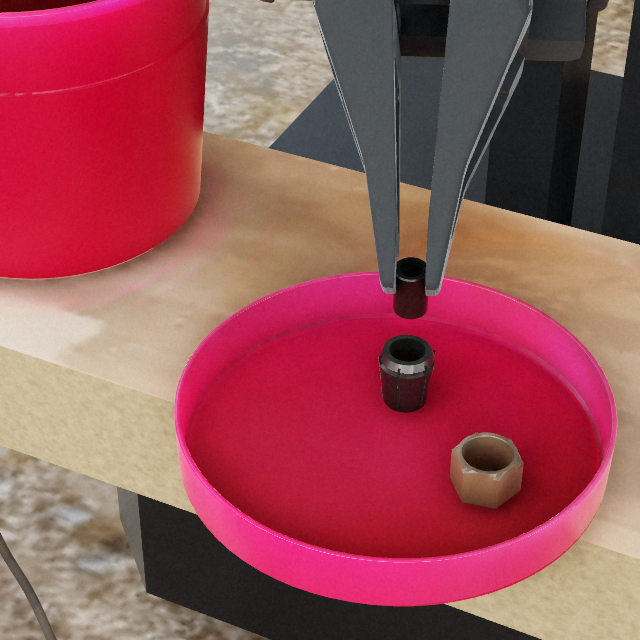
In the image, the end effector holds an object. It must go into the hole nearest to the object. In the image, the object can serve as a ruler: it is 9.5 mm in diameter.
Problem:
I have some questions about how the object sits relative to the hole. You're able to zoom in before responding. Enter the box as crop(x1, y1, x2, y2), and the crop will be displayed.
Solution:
crop(310, 250, 470, 410)
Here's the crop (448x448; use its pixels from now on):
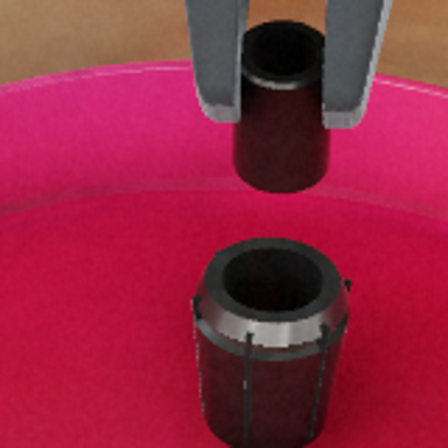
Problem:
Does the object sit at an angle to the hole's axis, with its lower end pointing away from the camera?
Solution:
yes
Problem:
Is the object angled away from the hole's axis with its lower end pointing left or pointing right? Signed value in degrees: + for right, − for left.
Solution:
1
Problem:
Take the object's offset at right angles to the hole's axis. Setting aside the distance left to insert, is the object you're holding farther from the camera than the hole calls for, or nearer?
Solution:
Farther
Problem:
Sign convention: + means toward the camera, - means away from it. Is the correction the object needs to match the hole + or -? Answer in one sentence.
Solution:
The correction is +.
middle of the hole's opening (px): [272, 279]
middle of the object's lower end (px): [281, 162]
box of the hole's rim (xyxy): [221, 248, 324, 312]
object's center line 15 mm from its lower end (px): [283, 51]
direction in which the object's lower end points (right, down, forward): [0.03, 0.70, 0.71]
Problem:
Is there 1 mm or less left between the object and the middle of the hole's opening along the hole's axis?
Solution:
no
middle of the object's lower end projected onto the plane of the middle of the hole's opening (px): [275, 269]
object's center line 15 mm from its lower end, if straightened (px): [287, 38]
